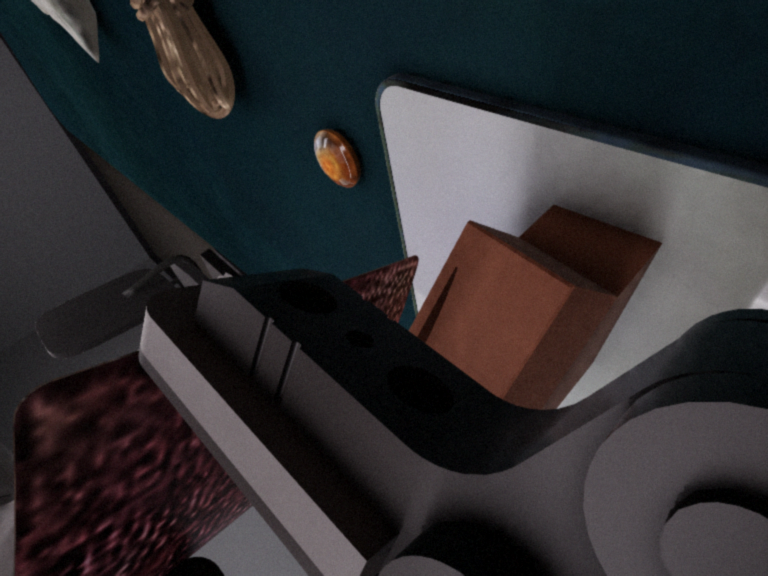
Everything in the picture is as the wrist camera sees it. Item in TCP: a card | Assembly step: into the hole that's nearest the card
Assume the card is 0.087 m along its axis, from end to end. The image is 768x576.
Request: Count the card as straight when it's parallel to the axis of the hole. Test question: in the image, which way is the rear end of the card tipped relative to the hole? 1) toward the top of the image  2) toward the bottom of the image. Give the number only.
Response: 2
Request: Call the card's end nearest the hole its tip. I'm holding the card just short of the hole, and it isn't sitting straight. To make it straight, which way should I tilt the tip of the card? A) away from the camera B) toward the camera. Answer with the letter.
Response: B
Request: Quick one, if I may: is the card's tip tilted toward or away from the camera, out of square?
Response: Away
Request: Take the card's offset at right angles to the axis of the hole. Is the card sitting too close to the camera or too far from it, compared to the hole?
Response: Too far
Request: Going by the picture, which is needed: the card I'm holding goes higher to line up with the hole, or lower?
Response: lower
